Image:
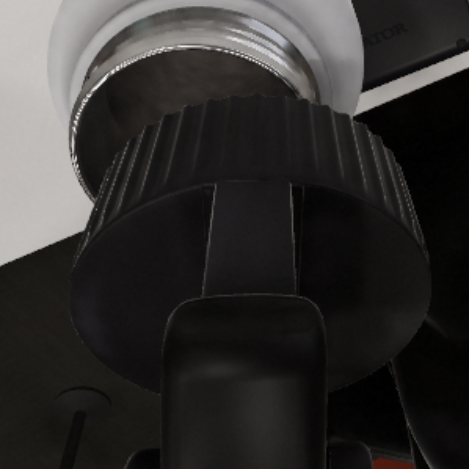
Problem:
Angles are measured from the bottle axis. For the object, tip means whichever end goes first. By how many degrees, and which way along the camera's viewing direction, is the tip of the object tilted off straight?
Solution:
6.5° toward the camera

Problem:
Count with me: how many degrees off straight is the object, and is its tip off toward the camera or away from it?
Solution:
6.5 degrees, toward the camera.

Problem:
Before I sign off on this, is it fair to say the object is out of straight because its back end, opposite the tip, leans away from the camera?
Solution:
Yes

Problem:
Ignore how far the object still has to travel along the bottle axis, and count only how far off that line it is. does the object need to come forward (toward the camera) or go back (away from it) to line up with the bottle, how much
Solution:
forward, 7.3 mm

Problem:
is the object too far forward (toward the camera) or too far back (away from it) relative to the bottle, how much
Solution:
too far back, 7.3 mm

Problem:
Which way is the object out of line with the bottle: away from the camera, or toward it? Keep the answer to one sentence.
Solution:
It is out of line away from the camera.

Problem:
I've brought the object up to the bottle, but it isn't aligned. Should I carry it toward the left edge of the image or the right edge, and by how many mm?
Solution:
The left edge, 14.6 mm
